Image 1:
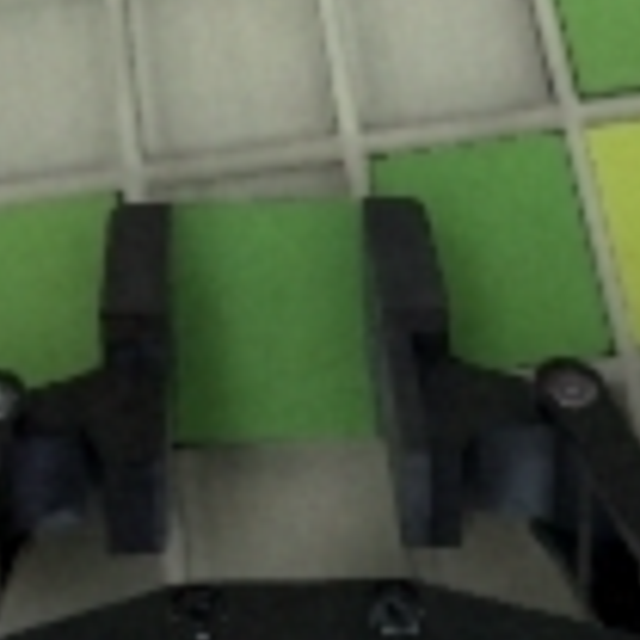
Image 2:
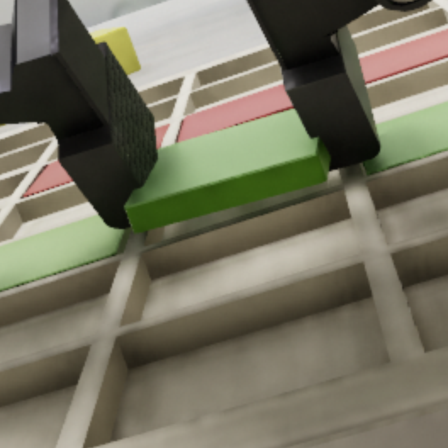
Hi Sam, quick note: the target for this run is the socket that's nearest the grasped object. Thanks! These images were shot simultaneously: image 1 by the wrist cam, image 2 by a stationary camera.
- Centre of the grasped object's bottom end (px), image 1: (268, 313)
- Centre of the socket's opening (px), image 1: (260, 286)
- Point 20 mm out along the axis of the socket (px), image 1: (262, 292)
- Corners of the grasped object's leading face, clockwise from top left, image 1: (163, 202), (364, 198), (379, 432), (166, 435)
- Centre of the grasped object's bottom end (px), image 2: (238, 176)
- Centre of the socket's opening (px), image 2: (242, 190)
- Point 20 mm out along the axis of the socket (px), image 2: (191, 53)
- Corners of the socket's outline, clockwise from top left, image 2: (158, 195), (331, 139), (343, 183), (142, 247)
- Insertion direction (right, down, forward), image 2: [0.35, 0.94, 0.02]
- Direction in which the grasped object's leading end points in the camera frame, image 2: [0.35, 0.93, 0.07]
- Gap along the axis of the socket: 2.6 mm
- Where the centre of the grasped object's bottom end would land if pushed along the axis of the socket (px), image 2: (245, 194)
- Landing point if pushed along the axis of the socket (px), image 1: (267, 312)
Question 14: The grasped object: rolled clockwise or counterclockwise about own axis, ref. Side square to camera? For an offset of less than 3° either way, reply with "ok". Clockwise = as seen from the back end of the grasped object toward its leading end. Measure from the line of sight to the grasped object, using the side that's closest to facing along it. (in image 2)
Clockwise
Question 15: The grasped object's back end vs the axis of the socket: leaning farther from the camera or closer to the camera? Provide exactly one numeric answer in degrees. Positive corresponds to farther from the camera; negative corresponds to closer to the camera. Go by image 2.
-3
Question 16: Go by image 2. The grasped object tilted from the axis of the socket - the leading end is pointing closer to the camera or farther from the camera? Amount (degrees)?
Farther, 3°
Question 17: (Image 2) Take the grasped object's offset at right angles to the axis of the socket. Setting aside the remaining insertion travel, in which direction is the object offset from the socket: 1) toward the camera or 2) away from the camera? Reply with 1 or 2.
1
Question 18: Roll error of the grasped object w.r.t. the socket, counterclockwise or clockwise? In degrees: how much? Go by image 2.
Clockwise, 7°
